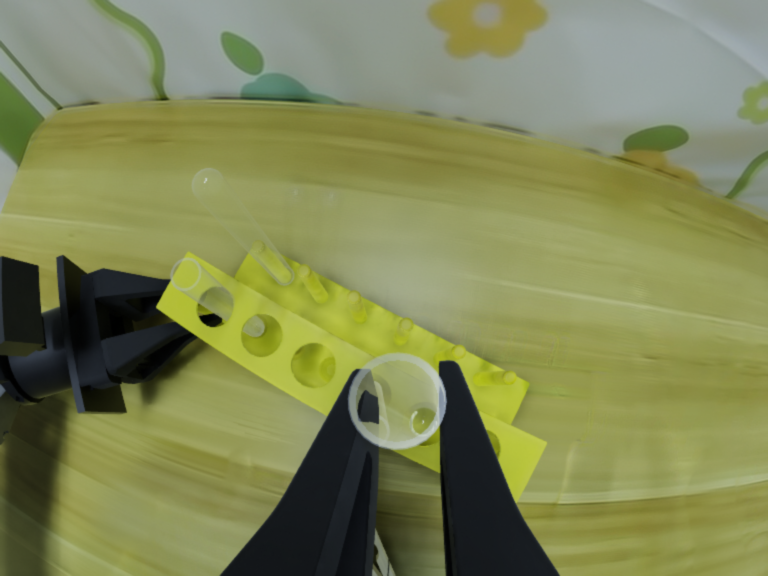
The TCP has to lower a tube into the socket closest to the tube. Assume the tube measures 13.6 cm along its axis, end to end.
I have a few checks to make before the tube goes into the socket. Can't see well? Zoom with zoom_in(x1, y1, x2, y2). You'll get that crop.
zoom_in(370, 370, 480, 480)
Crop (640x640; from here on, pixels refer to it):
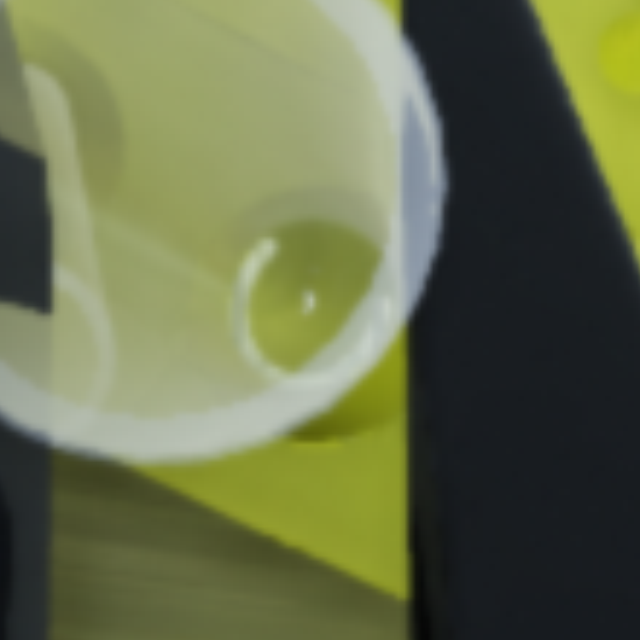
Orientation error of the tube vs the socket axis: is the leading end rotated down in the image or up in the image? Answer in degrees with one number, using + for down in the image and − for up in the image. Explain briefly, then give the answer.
Leading end at (313, 304)
50 mm back along its center line: (289, 285)
If it were straight, that would be at (406, 377)
The difference has a component of 93.4 px up in the image
At about 16.02 px/mm, that's 93.4 / 16.02 = 5.8 mm
Its tail end leans asin(5.8 / 50) = 7° that way, so its leading end points down in the image
Answer: 7
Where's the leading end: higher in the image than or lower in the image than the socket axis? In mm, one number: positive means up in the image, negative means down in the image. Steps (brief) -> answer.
Leading end at (313, 304), socket at (319, 316)
Gap along the axis ≈ 10.0 mm
Pushed straight in, it lands at (300, 294)
Its miss has a component of 23.0 px up in the image
Scale that way ≈ 11.33 px/mm
Offset = 23.0 / 11.33 = 2.0 mm
Answer: 2.0
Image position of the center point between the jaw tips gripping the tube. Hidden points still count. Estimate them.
(209, 67)
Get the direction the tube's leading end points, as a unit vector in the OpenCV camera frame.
[0.13, 0.35, 0.93]
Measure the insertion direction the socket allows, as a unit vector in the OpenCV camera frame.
[-0.01, 0.24, 0.97]
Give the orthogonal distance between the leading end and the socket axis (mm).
2.6
